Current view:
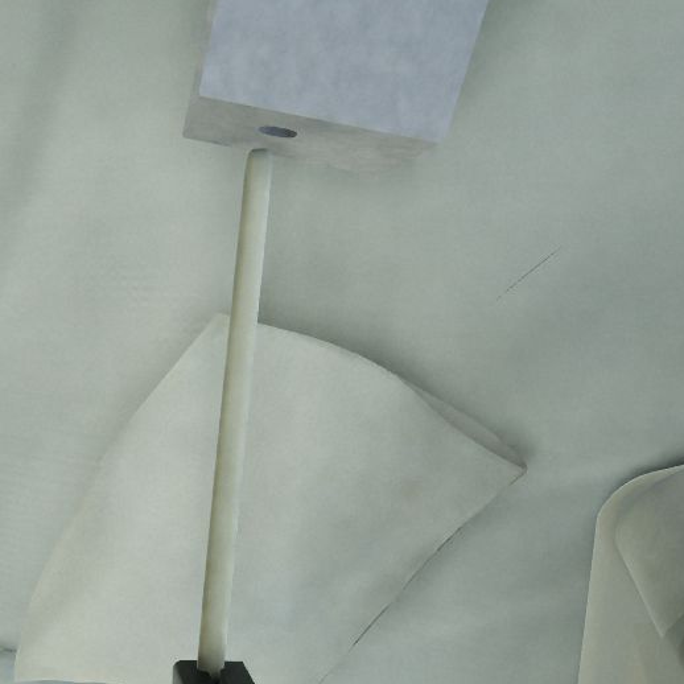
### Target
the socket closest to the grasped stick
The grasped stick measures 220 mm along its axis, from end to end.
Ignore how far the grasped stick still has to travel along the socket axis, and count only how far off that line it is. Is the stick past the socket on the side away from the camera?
Yes
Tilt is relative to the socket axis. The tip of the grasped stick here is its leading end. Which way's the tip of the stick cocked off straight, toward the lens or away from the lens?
Toward
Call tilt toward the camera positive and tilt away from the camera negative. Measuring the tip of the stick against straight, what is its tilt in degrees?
+5.8°
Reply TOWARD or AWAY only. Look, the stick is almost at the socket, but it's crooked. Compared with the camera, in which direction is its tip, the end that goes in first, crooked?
TOWARD
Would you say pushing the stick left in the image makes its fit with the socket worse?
Yes
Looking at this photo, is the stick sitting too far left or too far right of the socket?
It's sitting too far left.
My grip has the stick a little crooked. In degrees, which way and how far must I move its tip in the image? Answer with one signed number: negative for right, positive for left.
-9.4°
